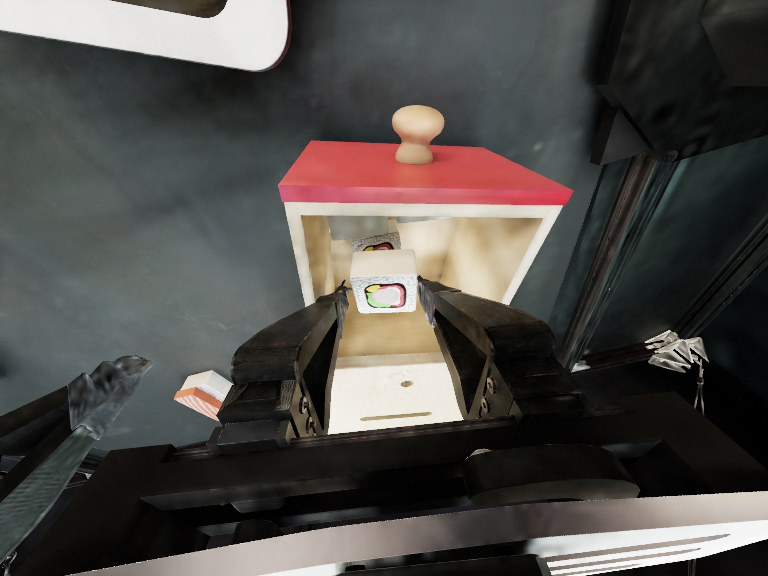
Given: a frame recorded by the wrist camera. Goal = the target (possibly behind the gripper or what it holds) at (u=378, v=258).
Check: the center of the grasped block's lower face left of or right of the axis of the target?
right
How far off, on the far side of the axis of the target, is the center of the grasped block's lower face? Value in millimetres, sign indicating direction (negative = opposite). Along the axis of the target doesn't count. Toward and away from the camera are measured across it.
-9.2
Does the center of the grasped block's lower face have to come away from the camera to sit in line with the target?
yes
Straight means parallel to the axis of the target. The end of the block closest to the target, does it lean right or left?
It leans right.
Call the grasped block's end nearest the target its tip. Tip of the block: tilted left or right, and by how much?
Right by 7°
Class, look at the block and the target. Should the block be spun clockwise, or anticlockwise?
anticlockwise
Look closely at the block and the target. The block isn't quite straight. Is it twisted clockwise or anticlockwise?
clockwise
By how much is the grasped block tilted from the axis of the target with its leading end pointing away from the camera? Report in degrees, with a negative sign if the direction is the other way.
-12
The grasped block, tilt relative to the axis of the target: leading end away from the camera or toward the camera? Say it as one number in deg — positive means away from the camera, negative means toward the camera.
-12
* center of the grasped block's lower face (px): (385, 269)
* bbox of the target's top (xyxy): [348, 232, 405, 281]
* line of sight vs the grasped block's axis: 49°
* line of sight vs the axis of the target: 34°
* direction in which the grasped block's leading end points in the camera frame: [0.00, -0.81, 0.59]
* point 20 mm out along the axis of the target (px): (381, 274)
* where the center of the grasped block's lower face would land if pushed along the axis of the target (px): (381, 247)
